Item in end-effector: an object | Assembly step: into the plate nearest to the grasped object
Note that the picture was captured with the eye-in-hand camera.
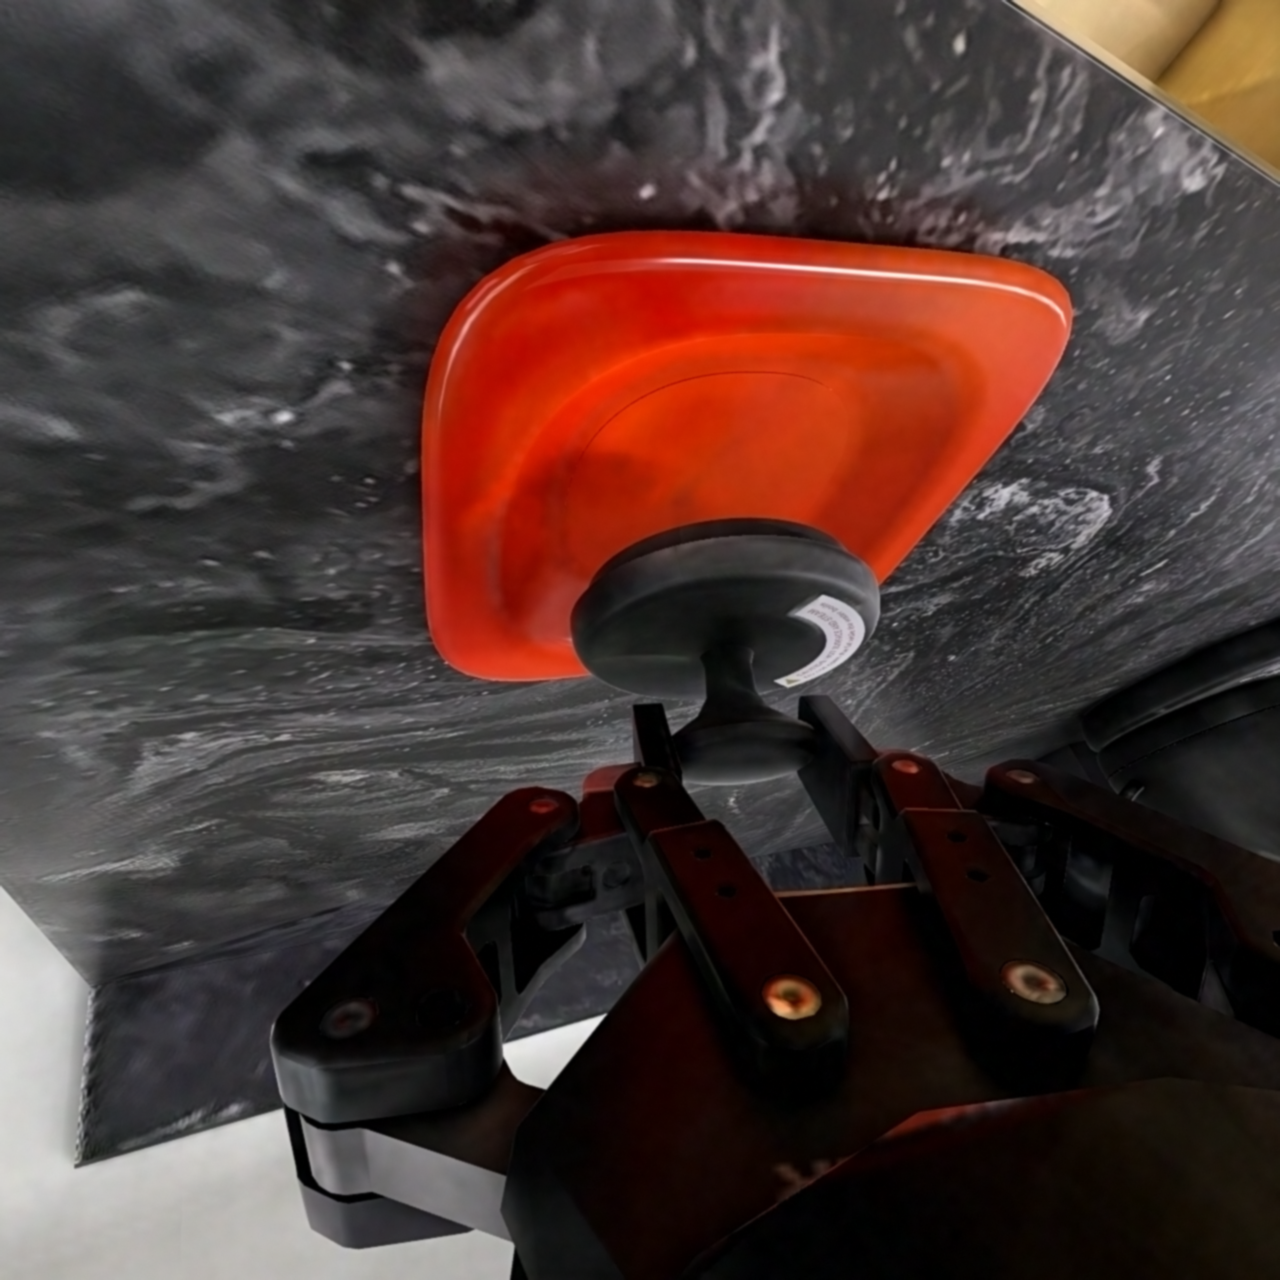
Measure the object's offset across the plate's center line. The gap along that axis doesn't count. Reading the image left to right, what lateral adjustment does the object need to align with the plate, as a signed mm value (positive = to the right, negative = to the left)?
+6.7 mm
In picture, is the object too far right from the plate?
No
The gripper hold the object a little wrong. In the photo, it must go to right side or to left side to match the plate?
Right side
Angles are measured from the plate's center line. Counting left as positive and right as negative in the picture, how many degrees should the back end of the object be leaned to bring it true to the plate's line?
-12°
